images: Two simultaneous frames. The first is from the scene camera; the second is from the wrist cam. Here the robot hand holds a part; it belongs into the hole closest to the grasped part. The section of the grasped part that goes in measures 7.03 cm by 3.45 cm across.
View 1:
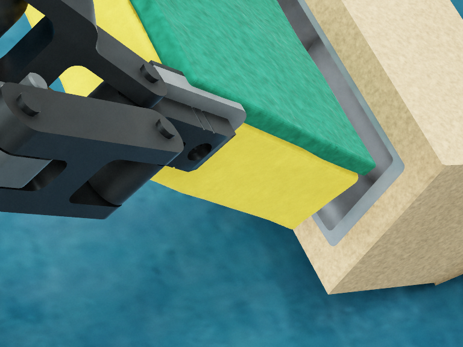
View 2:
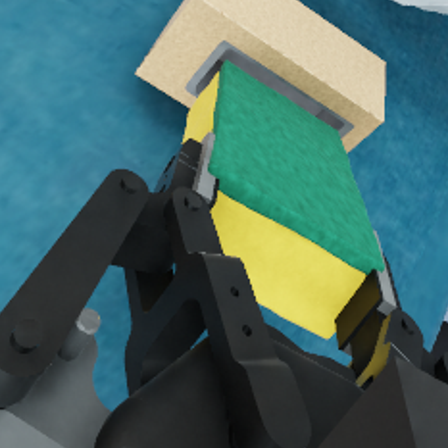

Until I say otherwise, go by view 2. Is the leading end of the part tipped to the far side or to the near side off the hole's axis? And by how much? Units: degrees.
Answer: 21 degrees to the far side
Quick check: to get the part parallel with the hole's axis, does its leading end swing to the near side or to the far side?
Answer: Near side
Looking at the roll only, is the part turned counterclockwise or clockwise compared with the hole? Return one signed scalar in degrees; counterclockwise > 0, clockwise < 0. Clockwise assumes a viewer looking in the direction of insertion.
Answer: 0
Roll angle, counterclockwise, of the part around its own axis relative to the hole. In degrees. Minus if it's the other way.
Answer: 0
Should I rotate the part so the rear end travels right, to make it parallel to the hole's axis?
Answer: No
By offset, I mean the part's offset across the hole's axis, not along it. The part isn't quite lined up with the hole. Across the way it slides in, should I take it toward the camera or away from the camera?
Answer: toward
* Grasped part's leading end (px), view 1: [283, 111]
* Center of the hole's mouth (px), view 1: [305, 106]
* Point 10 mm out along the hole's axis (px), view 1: [281, 106]
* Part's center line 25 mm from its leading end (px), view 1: [241, 90]
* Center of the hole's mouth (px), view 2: [268, 107]
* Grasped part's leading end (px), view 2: [264, 121]
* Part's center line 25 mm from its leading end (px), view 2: [265, 146]
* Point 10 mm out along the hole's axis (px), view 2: [264, 121]
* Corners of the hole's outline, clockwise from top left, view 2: [228, 46], [346, 124], [304, 162], [191, 90]
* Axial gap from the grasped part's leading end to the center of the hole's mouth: 8.5 mm
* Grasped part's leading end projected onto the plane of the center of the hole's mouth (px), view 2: [267, 109]
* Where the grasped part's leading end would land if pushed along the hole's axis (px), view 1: [304, 111]
